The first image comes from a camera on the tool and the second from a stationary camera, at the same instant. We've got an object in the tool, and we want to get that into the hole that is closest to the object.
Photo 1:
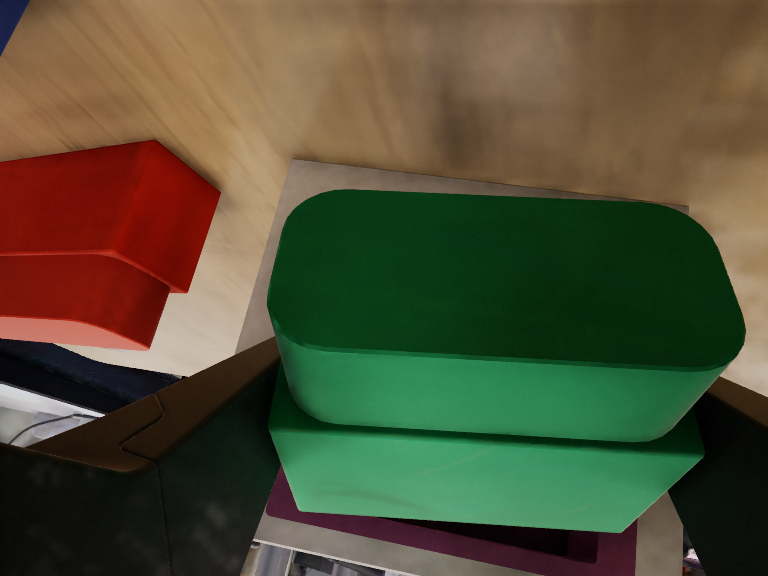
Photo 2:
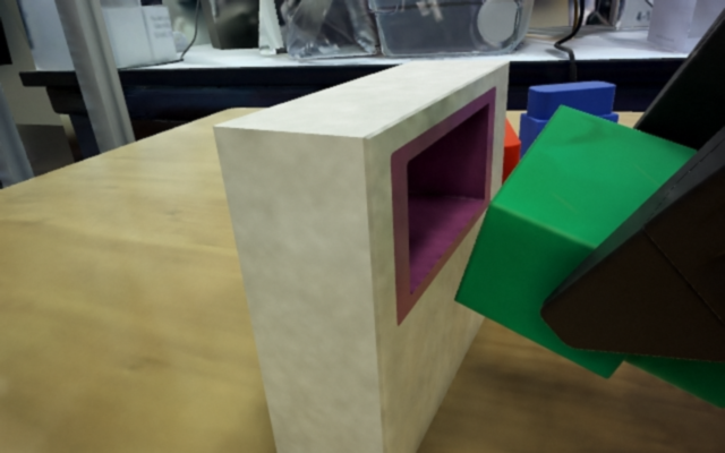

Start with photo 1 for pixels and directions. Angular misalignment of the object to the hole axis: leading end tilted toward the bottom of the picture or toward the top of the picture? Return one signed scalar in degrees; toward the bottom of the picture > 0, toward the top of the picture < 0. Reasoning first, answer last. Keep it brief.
Leading end at [457, 445]
50 mm back along its center line: [490, 304]
If it were straight, that would be at [468, 399]
The difference has a component of 98.4 px toward the top of the picture
At about 7.07 px/mm, that's 98.4 / 7.07 = 13.9 mm
Its back end leans asin(13.9 / 50) = 16° that way, so its leading end points toward the bottom of the picture
=> 16

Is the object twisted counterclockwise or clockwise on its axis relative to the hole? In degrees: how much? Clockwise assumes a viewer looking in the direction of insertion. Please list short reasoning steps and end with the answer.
Across its leading end, its midline runs from [308, 436] to [610, 455]
Matched to the hole, that would run from [312, 417] to [612, 475]
So it's rolled about 8° counterclockwise
=> 8° counterclockwise

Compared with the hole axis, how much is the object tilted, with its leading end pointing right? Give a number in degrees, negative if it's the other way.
-5
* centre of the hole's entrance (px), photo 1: [455, 454]
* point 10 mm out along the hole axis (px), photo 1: [456, 449]
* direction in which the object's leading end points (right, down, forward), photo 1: [0.00, 0.61, 0.79]
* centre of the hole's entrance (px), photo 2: [455, 186]
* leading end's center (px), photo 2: [512, 193]
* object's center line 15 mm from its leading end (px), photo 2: [566, 216]
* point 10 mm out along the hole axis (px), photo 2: [489, 190]
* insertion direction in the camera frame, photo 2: [-0.88, -0.15, 0.46]
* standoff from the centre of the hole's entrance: 16.2 mm
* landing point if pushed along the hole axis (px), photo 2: [454, 187]
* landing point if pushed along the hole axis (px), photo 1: [455, 453]

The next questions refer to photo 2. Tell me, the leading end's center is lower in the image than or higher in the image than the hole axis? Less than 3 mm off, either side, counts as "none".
none

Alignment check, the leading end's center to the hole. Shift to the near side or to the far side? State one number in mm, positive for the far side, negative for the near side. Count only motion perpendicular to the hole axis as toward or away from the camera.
0.1

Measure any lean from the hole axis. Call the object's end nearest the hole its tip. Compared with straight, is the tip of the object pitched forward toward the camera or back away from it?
The tip is pitched forward toward the camera.

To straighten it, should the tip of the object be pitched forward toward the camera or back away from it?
The tip should be pitched back away from the camera.
